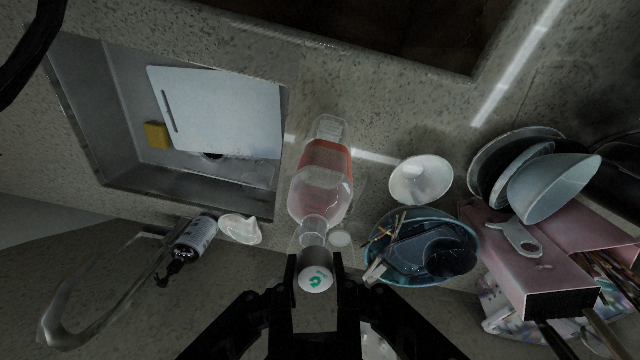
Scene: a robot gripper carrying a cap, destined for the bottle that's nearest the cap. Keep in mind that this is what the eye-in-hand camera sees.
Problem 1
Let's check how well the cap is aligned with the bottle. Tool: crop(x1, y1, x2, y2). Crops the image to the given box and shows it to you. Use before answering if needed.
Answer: crop(250, 210, 350, 310)
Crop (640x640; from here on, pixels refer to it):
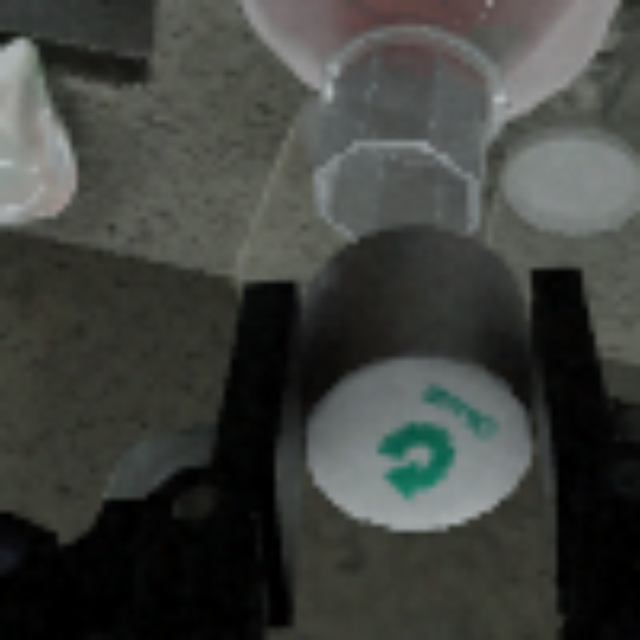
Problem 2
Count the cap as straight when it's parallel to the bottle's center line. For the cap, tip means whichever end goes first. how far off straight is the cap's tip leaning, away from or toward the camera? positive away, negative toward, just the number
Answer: +14°
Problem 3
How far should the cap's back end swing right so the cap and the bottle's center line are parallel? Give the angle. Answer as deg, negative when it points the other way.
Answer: -6
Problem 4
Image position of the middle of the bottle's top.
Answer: [397, 199]
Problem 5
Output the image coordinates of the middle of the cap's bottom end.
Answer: [414, 318]
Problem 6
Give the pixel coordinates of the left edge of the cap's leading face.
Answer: [299, 309]
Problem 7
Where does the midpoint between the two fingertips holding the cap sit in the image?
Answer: [415, 334]
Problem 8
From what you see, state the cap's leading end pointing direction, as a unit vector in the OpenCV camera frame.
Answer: [-0.03, -0.34, 0.94]
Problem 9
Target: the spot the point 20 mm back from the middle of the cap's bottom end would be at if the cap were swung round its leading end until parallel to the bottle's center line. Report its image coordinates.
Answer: [397, 450]
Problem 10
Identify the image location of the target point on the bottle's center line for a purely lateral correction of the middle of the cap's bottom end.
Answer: [378, 318]
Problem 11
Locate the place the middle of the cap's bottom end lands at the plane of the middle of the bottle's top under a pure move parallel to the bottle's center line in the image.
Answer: [429, 198]
